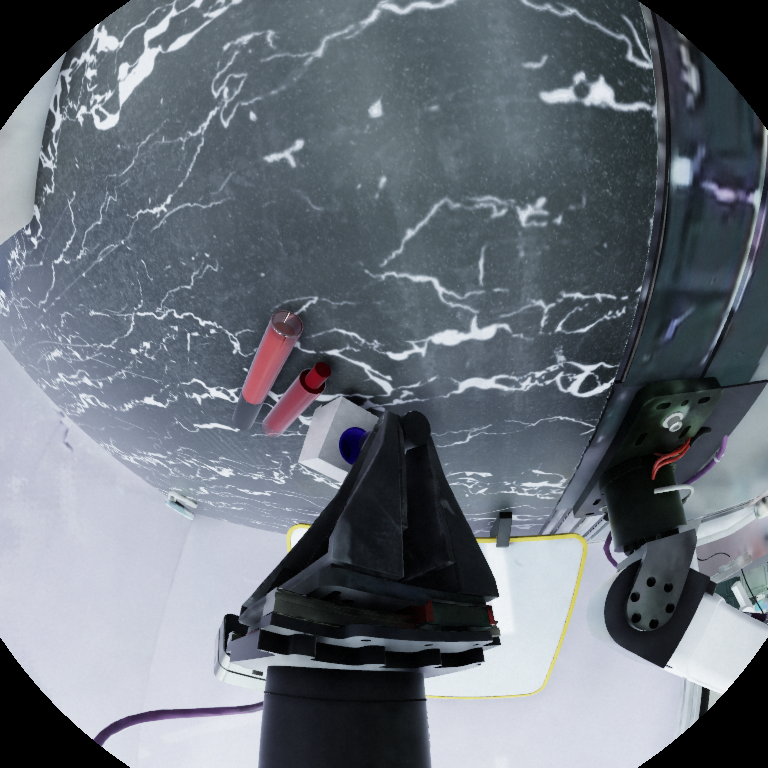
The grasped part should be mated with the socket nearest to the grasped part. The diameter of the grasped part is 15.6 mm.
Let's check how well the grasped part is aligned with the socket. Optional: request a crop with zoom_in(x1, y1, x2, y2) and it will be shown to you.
zoom_in(330, 360, 460, 490)
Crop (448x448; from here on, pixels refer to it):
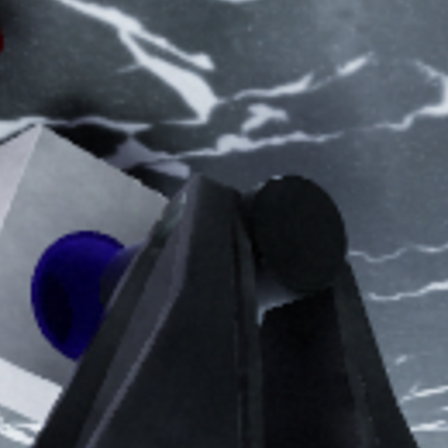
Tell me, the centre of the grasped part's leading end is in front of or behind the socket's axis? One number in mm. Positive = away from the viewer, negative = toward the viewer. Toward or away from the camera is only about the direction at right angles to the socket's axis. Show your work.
Leading end at (142, 295), socket at (91, 297)
Gap along the axis ≈ 1.0 mm
Pushed straight in, it lands at (138, 295)
Its miss has a component of 45.9 px away from the viewer
Scale that way ≈ 5.6 px/mm
Offset = 45.9 / 5.6 = 8.2 mm
Final answer: +8.2
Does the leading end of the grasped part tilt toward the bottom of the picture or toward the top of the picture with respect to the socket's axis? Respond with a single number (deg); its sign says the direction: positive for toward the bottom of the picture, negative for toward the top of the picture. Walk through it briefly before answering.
Leading end at (142, 295)
30 mm back along its center line: (258, 249)
If it were straight, that would be at (260, 266)
The difference has a component of 17.2 px toward the top of the picture
At about 7.53 px/mm, that's 17.2 / 7.53 = 2.3 mm
Its back end leans asin(2.3 / 30) = 4° that way, so its leading end points toward the bottom of the picture
Final answer: +4
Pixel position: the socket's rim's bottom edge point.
(105, 355)
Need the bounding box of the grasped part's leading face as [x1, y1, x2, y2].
[98, 246, 184, 344]
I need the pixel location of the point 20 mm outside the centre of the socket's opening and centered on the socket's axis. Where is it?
(163, 279)
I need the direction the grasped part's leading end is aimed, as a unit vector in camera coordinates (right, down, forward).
[-0.54, 0.35, 0.76]
